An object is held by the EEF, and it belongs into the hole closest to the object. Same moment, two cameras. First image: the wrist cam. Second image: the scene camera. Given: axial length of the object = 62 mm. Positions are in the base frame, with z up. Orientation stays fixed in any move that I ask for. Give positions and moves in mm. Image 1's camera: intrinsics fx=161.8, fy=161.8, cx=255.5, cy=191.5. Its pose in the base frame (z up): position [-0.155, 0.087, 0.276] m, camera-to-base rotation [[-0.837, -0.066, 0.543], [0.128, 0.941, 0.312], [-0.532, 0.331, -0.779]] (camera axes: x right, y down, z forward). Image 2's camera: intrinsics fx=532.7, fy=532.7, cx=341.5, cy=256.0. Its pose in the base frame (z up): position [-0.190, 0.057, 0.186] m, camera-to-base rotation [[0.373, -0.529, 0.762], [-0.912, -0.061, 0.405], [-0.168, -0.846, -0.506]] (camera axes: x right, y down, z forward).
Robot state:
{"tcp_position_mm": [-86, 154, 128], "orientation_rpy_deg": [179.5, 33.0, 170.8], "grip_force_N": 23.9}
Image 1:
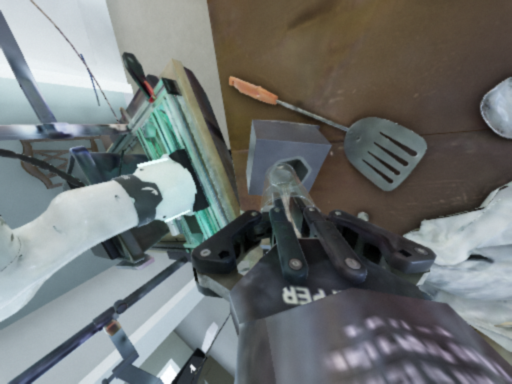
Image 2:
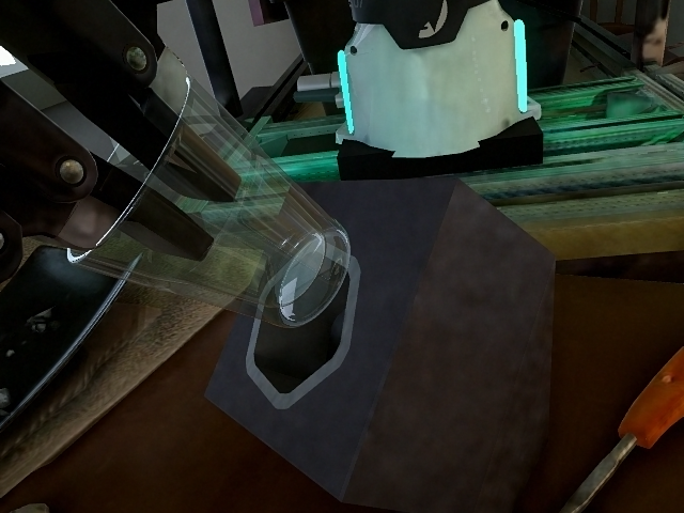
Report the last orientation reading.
[179.5, 33.0, 170.8]
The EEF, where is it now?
[-86, 154, 128]
